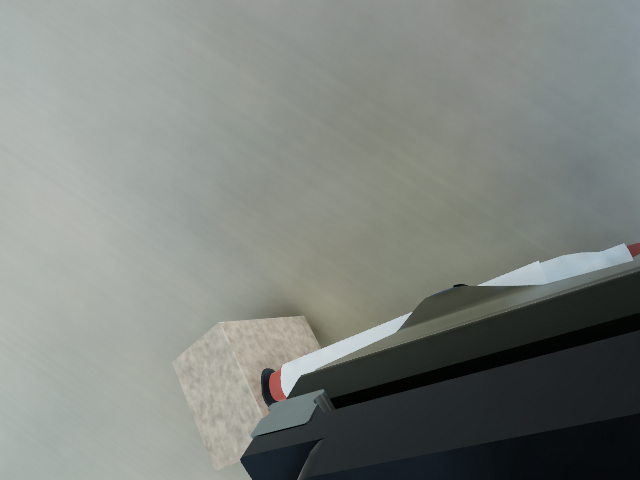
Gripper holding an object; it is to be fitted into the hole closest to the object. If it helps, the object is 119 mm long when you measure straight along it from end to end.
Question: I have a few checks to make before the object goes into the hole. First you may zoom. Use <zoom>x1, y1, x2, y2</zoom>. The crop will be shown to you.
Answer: <zoom>200, 360, 300, 460</zoom>
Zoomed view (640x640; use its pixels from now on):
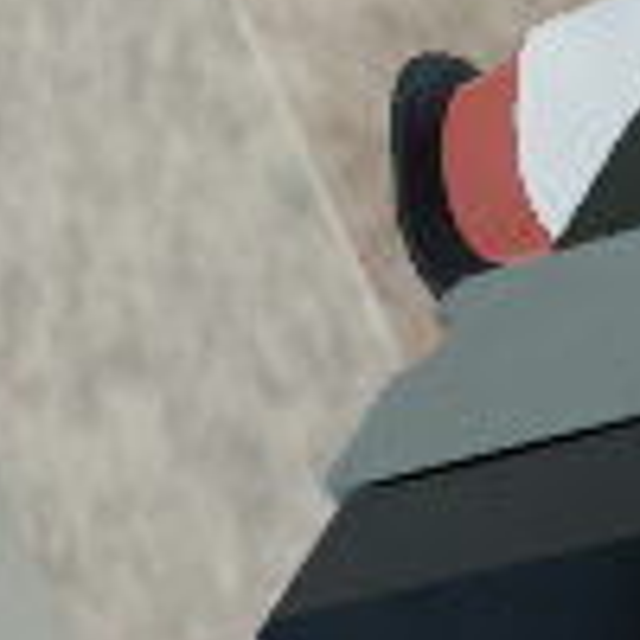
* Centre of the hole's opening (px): [493, 200]
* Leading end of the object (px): [487, 181]
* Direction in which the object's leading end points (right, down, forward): [-0.83, 0.42, 0.38]
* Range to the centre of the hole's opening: 19.0 cm
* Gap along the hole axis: 5.1 mm
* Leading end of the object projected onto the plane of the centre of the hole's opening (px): [425, 225]

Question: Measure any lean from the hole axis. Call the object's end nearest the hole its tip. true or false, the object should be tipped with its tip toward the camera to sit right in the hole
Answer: false

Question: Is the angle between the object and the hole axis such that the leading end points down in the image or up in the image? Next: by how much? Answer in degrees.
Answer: Up, 12 degrees

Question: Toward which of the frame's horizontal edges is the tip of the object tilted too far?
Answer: Toward the top edge

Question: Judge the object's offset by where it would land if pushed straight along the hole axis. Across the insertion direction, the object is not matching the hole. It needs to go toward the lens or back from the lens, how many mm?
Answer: Back from the lens, 6.3 mm.
